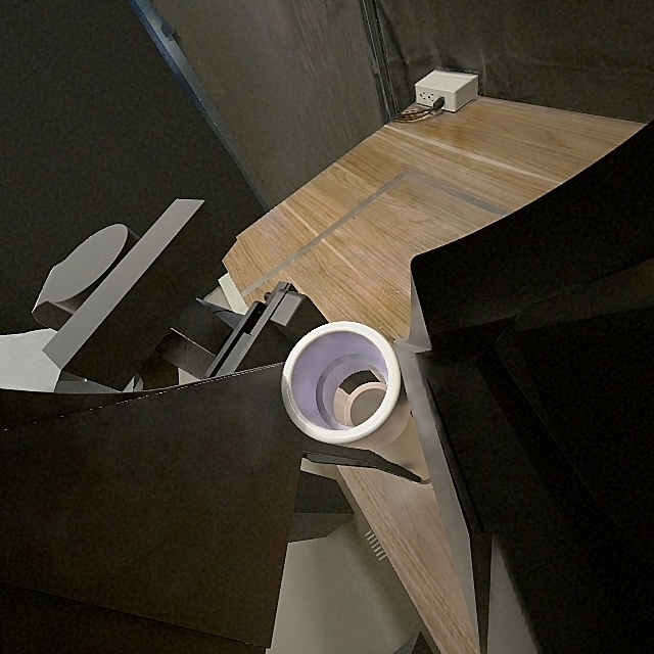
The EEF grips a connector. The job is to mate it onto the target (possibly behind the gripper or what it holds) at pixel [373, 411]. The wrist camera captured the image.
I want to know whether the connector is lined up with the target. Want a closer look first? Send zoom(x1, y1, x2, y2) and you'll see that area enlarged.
zoom(240, 310, 420, 490)
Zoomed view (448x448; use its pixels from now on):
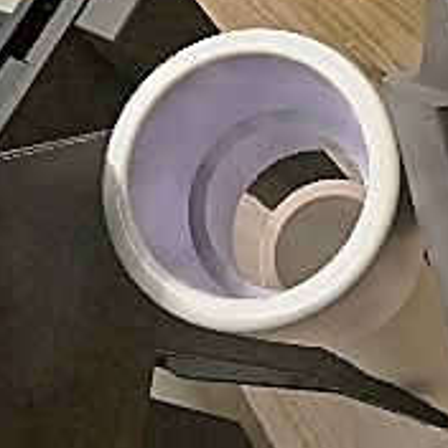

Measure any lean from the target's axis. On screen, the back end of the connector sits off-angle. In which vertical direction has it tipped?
Down

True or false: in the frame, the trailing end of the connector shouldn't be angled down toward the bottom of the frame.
True

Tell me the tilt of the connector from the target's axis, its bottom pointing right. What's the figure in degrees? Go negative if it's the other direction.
-4

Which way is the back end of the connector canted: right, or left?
It's canted right.

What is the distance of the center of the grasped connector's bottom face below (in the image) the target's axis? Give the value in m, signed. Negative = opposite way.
+0.0002
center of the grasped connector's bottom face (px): [315, 233]
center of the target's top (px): [331, 252]
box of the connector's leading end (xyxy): [215, 132, 424, 346]
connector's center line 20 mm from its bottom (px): [288, 209]
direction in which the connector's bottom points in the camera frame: [0.30, 0.39, 0.87]
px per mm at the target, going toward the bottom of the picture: 5.8
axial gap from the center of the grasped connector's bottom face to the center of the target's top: 0.0114 m
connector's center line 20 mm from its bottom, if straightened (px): [277, 191]
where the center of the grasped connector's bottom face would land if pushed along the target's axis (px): [333, 253]
